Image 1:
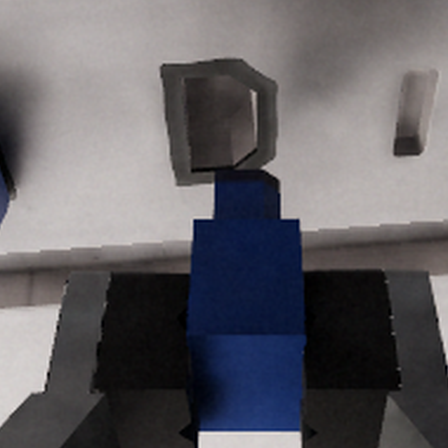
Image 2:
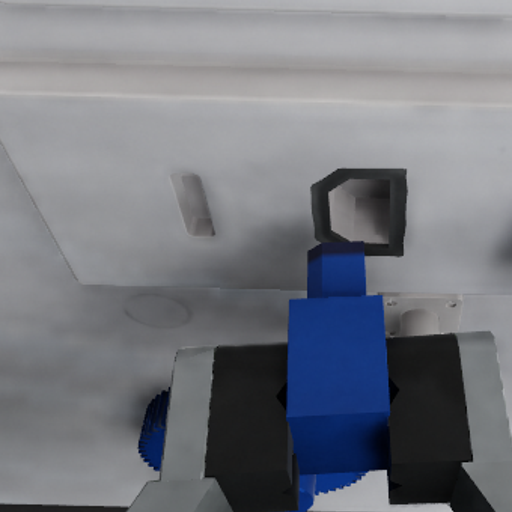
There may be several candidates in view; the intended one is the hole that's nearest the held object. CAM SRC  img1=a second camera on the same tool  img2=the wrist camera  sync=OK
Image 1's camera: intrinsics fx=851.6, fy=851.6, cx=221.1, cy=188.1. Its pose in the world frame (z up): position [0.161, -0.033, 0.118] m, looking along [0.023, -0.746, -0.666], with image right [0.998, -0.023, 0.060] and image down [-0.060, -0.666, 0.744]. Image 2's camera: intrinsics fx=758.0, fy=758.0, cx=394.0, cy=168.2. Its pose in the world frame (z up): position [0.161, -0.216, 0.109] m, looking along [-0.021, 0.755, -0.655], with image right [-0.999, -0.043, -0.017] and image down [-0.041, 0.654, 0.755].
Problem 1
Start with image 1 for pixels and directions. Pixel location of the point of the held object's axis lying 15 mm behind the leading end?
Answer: (248, 306)
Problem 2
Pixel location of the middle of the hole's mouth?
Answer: (221, 126)
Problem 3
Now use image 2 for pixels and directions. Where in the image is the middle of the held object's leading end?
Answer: (337, 273)
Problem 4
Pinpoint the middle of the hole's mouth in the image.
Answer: (359, 214)
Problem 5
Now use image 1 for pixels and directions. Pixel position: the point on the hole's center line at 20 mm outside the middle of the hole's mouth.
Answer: (231, 238)
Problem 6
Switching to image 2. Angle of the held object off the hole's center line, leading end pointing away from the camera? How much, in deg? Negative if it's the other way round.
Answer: -1
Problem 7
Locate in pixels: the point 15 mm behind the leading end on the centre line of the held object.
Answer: (339, 366)
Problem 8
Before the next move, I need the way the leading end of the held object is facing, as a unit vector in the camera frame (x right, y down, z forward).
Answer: [-0.07, -0.77, 0.64]
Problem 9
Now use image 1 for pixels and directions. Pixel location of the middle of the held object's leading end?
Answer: (248, 212)
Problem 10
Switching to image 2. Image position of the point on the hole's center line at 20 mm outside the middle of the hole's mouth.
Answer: (353, 322)
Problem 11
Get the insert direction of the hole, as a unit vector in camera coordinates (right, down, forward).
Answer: [0.02, -0.76, 0.66]
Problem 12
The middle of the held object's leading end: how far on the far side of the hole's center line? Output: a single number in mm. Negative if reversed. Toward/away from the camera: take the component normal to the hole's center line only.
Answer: -2.9
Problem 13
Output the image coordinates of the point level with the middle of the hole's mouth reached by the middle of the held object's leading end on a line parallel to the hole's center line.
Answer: (342, 202)
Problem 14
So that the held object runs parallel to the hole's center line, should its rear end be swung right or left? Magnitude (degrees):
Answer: Left, 5°
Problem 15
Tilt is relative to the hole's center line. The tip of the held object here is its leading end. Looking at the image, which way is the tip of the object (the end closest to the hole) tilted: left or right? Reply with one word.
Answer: left
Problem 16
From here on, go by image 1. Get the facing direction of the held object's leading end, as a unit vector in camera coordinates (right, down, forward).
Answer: [0.03, -0.73, 0.68]
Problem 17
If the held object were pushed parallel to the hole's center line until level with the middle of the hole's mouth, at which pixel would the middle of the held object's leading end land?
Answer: (241, 140)
